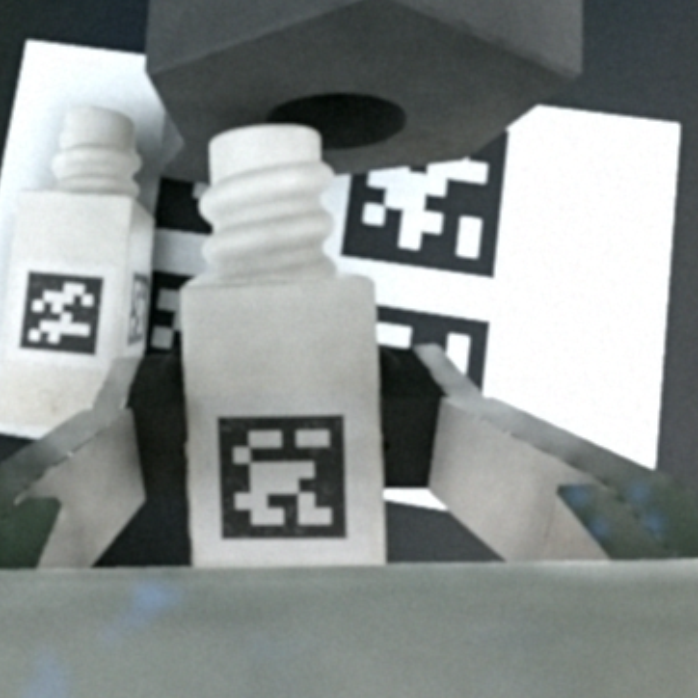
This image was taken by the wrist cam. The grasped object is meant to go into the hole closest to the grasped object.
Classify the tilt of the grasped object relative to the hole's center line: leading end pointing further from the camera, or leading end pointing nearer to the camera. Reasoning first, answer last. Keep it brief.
If it were straight, the grasped object would be seen about 69° from end-on
It's seen about 76° from end-on
Its back end leans 76 - 69 = 7° further from the camera, so its leading end points nearer to the camera
Answer: nearer
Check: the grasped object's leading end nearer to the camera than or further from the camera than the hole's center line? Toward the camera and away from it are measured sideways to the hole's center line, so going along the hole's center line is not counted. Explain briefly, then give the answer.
Leading end at (263, 139), hole at (331, 125)
Gap along the axis ≈ 4.0 mm
Pushed straight in, it lands at (265, 118)
Its miss has a component of 6.8 px nearer to the camera
Scale that way ≈ 2.2 px/mm
Offset = 6.8 / 2.2 = 3.1 mm
Answer: nearer
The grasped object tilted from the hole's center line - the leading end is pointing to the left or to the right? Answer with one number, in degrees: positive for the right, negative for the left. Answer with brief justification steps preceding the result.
Leading end at (263, 139)
50 mm back along its center line: (275, 406)
If it were straight, that would be at (246, 415)
The difference has a component of 26.6 px to the right
At about 5.53 px/mm, that's 26.6 / 5.53 = 4.8 mm
Its back end leans asin(4.8 / 50) = 6° that way, so its leading end points to the left
Answer: -6
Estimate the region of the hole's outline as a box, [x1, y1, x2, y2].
[262, 92, 407, 149]
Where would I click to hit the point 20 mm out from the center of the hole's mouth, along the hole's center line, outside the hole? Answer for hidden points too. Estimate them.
(326, 230)
